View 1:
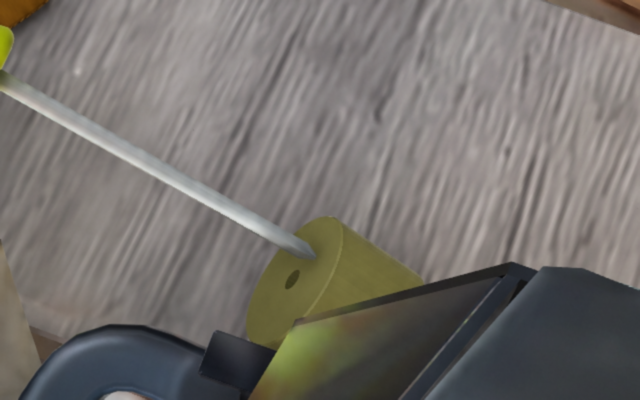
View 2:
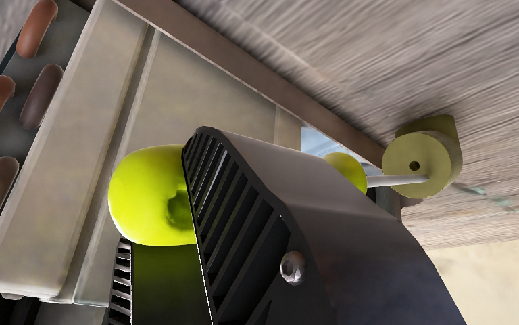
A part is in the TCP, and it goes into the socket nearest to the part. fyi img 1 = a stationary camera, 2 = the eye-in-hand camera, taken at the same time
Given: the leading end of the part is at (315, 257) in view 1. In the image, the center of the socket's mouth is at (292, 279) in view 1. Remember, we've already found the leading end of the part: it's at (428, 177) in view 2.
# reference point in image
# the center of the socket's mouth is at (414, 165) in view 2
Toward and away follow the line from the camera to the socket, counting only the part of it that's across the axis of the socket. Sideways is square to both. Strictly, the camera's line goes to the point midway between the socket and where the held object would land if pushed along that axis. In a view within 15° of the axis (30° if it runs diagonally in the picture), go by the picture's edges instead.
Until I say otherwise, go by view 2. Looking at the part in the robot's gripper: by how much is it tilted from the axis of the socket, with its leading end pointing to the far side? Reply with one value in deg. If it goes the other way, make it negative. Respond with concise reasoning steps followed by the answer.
Leading end at (428, 177)
50 mm back along its center line: (392, 180)
If it were straight, that would be at (399, 192)
The difference has a component of 0.5 px to the far side
At about 1.97 px/mm, that's 0.5 / 1.97 = 0.3 mm
Its rear end leans asin(0.3 / 50) = 0° that way
So: 0
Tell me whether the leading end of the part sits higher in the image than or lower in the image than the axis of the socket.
Lower
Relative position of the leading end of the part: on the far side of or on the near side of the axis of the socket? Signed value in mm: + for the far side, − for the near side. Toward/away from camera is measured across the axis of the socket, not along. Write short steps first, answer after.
View 2: leading end at (428, 177), socket at (414, 165)
View 1: leading end at (315, 257), socket at (292, 279)
Let g be the gap along the axis, d the offset away from view 2's camera, and s the offset downward in view 2
s ≈ 9.8 mm
In view 2 it looks -4.3 mm out along the axis: 0.31 g + 0.95 d - 0.07 s = -4.3
In view 1 it looks -2.0 mm out along the axis: 0.92 g - 0.19 d - 0.35 s = -2.0
Solving: g = 0.7 mm, d = -4.0 mm
So: -4.0
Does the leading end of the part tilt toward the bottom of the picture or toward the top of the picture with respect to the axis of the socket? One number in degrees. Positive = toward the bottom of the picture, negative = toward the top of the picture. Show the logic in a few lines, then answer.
Leading end at (428, 177)
50 mm back along its center line: (392, 180)
If it were straight, that would be at (399, 192)
The difference has a component of 13.6 px toward the top of the picture
At about 2.07 px/mm, that's 13.6 / 2.07 = 6.6 mm
Its rear end leans asin(6.6 / 50) = 8° that way, so its leading end points toward the bottom of the picture
So: 8
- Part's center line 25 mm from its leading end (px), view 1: (237, 213)
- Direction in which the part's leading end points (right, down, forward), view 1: [0.83, 0.48, 0.28]
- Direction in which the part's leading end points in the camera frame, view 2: [0.71, 0.01, 0.71]
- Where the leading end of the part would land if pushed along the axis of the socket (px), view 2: (428, 177)
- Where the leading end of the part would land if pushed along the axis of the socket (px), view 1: (317, 259)
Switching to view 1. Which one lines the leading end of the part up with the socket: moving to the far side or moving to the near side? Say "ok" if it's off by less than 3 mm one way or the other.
Far side
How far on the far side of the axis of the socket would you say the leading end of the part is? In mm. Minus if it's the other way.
-6.6
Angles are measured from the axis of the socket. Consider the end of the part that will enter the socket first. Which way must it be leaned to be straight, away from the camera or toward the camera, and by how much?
Away from the camera, 6°
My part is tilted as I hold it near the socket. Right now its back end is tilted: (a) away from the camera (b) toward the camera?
a
